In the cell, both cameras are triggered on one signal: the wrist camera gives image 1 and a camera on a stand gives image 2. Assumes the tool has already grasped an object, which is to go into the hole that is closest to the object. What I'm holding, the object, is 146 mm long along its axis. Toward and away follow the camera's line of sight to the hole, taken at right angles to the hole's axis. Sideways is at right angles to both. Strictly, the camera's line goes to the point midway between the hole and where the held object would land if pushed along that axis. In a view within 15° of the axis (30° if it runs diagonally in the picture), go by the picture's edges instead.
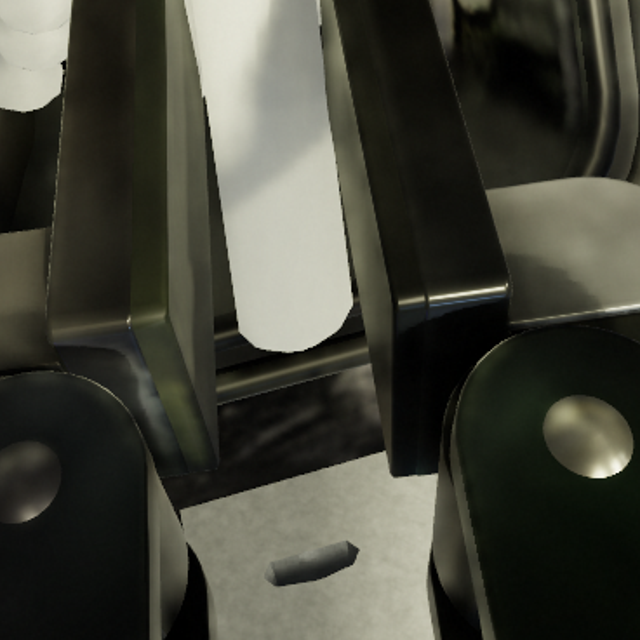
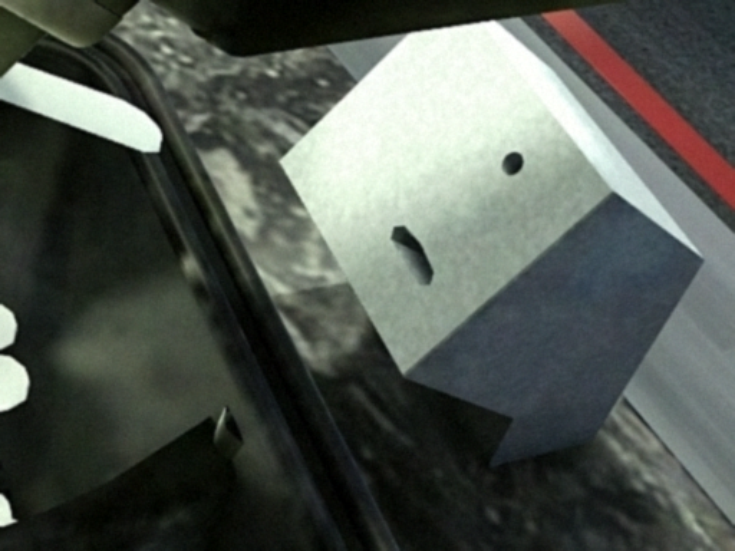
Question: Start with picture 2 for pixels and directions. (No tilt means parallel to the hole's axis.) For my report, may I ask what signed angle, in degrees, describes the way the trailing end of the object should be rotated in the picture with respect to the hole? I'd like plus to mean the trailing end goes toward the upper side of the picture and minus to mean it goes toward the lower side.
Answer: +6°
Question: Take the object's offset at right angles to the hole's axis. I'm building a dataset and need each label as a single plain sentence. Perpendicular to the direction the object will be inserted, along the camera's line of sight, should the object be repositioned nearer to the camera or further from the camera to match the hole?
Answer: It should be repositioned nearer to the camera.
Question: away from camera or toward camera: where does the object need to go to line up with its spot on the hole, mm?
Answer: toward camera, 7 mm
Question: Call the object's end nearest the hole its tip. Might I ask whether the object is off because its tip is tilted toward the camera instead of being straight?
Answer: Yes
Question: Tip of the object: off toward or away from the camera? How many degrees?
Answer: Toward, 4°
